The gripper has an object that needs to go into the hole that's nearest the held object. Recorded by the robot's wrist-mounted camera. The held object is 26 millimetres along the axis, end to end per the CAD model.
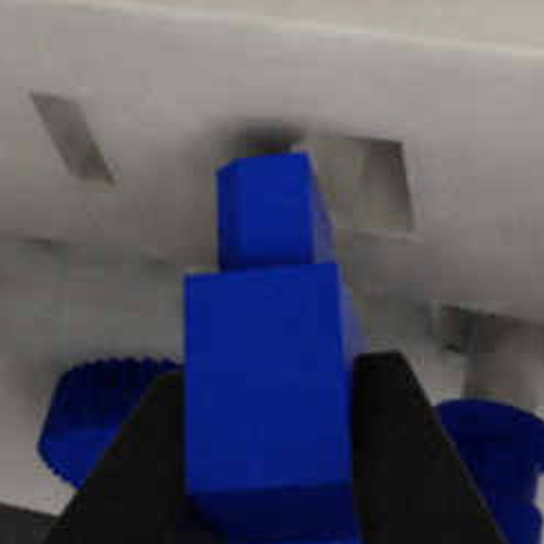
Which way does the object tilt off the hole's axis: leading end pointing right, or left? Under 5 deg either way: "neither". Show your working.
Leading end at (274, 195)
20 mm back along its center line: (285, 433)
If it were straight, that would be at (217, 422)
The difference has a component of 68.6 px right
At about 12.76 px/mm, that's 68.6 / 12.76 = 5.4 mm
Its back end leans asin(5.4 / 20) = 16° that way, so its leading end points left
So: left

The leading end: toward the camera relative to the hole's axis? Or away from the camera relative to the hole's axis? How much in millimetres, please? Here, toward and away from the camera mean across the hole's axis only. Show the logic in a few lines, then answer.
Leading end at (274, 195), hole at (352, 186)
Gap along the axis ≈ 4.6 mm
Pushed straight in, it lands at (286, 148)
Its miss has a component of 21.3 px toward the camera
Scale that way ≈ 5.02 px/mm
Offset = 21.3 / 5.02 = 4.2 mm
So: 4.2 mm toward

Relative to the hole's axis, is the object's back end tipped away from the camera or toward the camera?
away

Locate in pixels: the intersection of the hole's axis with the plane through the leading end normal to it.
(342, 233)
